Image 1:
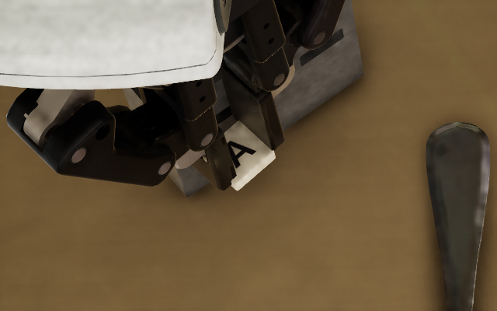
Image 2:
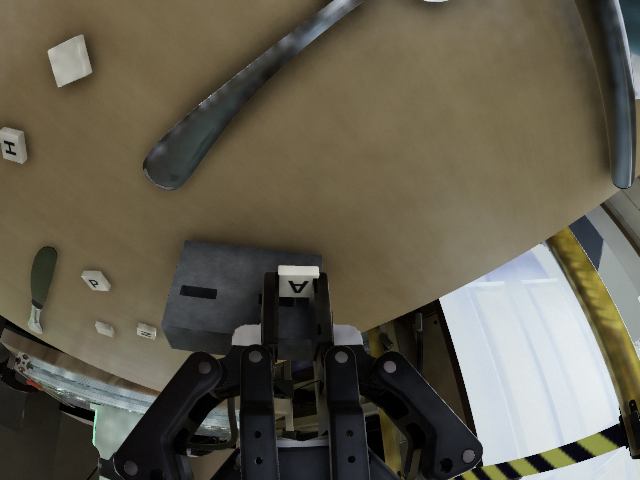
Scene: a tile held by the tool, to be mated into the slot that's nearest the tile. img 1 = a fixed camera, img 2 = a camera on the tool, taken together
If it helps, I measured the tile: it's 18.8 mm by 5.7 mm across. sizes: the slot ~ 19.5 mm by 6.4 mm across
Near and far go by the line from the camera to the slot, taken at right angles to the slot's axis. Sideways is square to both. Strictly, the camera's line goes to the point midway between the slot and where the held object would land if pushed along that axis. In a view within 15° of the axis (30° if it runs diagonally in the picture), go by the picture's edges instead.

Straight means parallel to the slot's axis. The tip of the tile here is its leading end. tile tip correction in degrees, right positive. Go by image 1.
6

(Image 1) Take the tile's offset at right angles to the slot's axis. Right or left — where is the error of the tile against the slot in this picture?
Left
